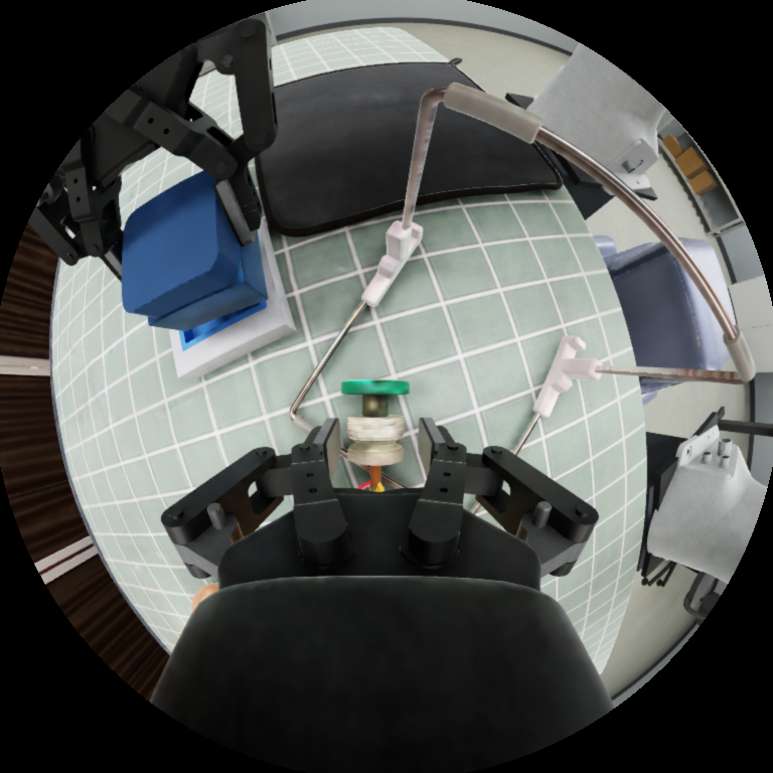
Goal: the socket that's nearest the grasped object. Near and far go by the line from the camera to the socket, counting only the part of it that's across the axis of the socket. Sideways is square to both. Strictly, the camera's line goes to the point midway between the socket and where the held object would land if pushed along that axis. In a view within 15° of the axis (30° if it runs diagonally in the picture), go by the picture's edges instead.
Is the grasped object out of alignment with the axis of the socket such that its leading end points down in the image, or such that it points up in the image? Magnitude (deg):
up, 1.9 degrees
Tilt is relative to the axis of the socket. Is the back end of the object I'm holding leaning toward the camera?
Yes.
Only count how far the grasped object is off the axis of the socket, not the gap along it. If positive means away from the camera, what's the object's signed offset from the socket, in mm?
-9.5 mm
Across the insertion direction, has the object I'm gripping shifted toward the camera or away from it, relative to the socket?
It has shifted toward the camera.
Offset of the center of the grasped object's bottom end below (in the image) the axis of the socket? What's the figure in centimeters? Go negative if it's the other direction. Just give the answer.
-0.94
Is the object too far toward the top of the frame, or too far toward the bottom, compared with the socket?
Too far toward the top
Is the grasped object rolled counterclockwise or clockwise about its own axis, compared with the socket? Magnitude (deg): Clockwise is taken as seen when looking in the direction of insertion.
clockwise, 5.8 degrees
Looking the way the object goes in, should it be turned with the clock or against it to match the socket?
Against it
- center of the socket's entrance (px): (212,284)
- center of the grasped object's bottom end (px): (217,270)
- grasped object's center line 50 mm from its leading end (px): (173,243)
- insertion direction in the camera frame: [-0.02, 0.00, 1.00]
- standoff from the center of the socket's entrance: 1.42 cm
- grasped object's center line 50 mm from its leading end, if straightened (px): (169,236)
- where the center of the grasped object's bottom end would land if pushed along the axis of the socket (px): (227,278)
